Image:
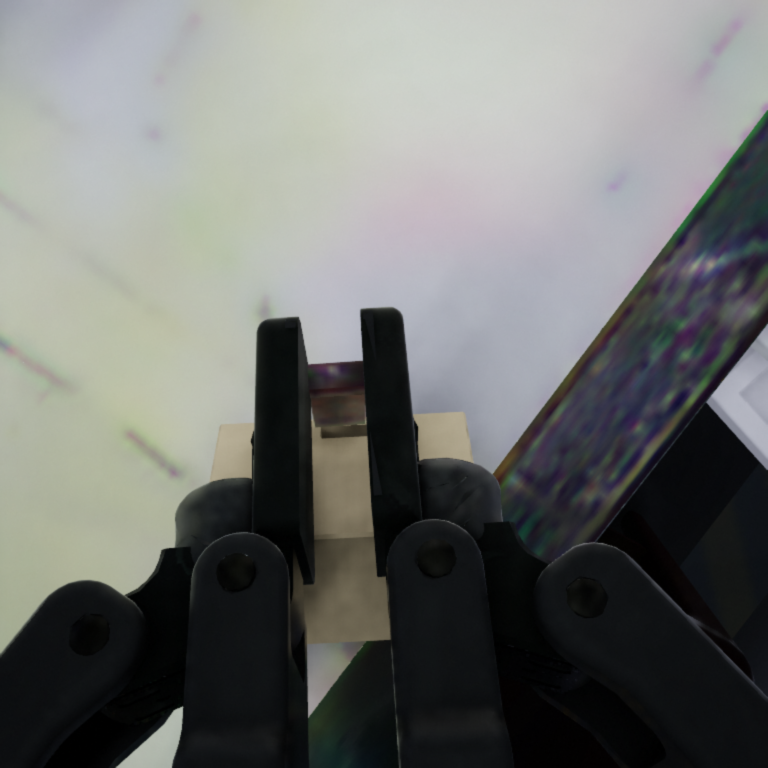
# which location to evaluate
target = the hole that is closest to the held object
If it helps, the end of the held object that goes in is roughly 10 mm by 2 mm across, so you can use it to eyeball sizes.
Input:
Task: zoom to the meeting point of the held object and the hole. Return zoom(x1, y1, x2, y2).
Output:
zoom(270, 250, 510, 490)
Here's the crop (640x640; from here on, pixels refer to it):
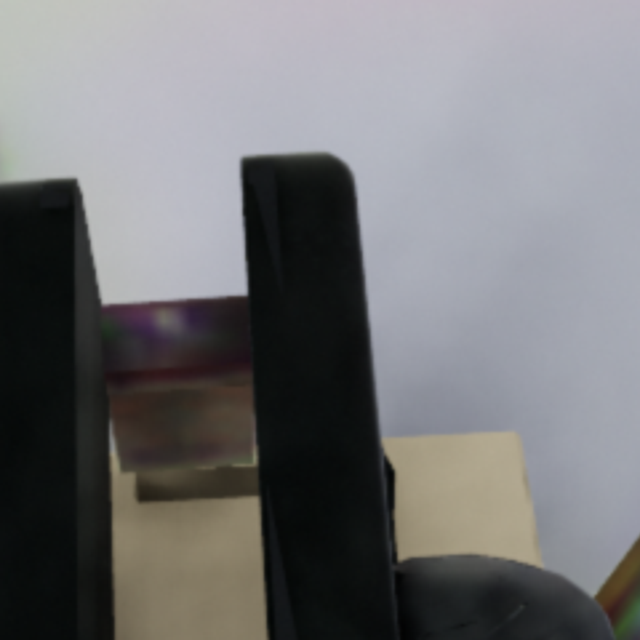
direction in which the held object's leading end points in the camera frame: [-0.01, 0.47, 0.88]
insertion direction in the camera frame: [0.04, 0.79, 0.61]
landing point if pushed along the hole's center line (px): [190, 504]
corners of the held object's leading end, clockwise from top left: [116, 450], [254, 440], [256, 465], [118, 475]
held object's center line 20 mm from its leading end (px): [175, 326]

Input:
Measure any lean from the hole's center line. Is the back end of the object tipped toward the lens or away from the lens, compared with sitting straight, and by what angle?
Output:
Toward the lens, 24°
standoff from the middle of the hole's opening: 4.5 mm

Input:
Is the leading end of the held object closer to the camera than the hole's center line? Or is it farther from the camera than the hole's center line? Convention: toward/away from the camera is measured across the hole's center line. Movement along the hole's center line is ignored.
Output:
closer

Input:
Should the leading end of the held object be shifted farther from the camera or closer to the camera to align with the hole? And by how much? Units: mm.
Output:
farther, 2.1 mm
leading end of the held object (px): [186, 458]

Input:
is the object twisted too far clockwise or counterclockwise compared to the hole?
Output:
counterclockwise
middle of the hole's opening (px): [211, 483]
